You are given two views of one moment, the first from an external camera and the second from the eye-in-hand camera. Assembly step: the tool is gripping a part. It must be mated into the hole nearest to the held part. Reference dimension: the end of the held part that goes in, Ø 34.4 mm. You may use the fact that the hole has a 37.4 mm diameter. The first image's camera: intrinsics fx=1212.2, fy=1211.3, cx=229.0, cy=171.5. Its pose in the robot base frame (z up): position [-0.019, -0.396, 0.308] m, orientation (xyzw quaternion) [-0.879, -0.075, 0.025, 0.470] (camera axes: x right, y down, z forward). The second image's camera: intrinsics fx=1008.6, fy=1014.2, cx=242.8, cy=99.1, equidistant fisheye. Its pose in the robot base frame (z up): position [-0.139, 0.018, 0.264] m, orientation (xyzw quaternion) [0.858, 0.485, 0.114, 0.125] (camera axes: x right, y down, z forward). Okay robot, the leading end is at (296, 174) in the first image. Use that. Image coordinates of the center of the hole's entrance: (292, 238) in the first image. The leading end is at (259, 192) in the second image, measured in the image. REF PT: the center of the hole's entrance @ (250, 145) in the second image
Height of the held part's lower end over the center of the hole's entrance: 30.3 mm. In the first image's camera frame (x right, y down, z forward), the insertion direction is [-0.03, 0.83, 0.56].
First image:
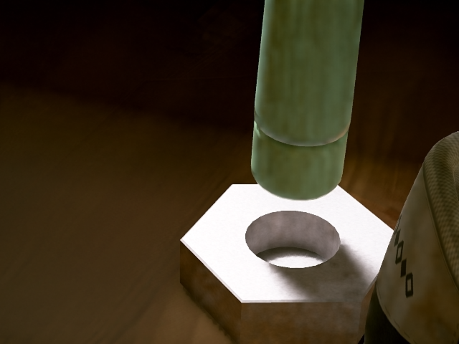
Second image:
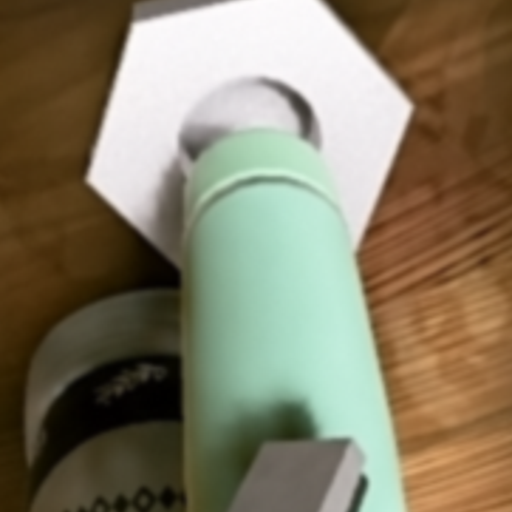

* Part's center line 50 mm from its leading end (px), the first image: (307, 62)
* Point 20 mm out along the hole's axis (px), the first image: (295, 196)
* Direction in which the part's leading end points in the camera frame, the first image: [-0.05, 0.79, 0.61]
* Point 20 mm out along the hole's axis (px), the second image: (256, 175)
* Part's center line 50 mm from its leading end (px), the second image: (273, 315)
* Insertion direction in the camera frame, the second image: [-0.07, -0.33, 0.94]
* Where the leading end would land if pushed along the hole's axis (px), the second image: (248, 144)
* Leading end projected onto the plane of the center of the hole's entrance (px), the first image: (291, 238)
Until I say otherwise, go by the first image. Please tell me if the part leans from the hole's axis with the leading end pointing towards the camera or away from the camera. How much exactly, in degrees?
Away, 3.5°
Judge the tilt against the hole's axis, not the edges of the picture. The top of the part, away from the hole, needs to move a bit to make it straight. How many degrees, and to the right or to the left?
1.6° to the left
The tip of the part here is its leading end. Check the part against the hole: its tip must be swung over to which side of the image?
Right
